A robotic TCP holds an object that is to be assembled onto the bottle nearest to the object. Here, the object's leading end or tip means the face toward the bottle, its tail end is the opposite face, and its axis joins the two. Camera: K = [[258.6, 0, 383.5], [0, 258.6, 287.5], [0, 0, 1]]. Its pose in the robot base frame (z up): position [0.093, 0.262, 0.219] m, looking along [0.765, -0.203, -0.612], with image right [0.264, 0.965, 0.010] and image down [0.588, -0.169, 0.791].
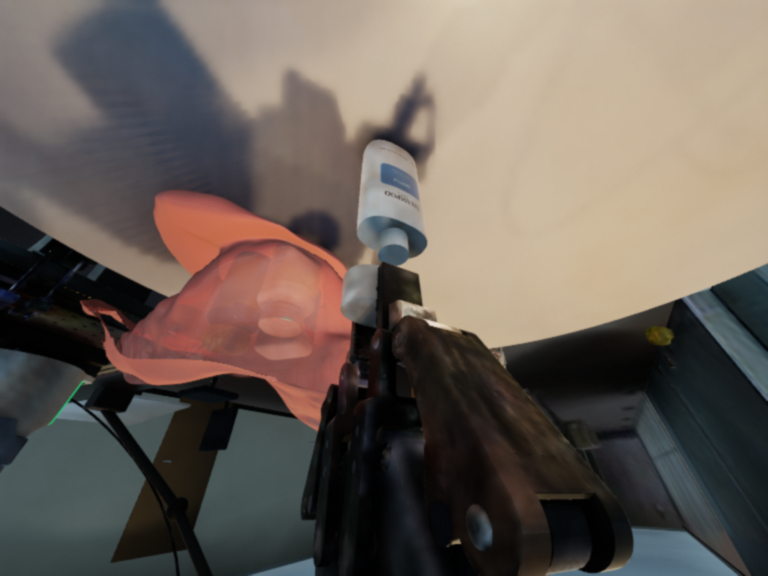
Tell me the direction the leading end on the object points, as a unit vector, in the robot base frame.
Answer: [-0.01, -0.01, -1.00]
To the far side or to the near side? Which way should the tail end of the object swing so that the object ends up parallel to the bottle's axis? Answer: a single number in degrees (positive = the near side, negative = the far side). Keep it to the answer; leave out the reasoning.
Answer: 0.3
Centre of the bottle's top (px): (393, 255)
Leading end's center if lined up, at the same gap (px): (394, 278)
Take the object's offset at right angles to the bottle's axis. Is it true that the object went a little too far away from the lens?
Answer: Yes
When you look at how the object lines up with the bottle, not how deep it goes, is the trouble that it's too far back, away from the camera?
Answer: Yes
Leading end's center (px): (383, 285)
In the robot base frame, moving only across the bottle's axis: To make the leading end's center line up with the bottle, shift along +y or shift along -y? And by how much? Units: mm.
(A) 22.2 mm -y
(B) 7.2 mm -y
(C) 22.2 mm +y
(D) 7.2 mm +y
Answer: D
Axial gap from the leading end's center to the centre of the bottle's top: 17.1 mm
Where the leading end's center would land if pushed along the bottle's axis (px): (383, 262)
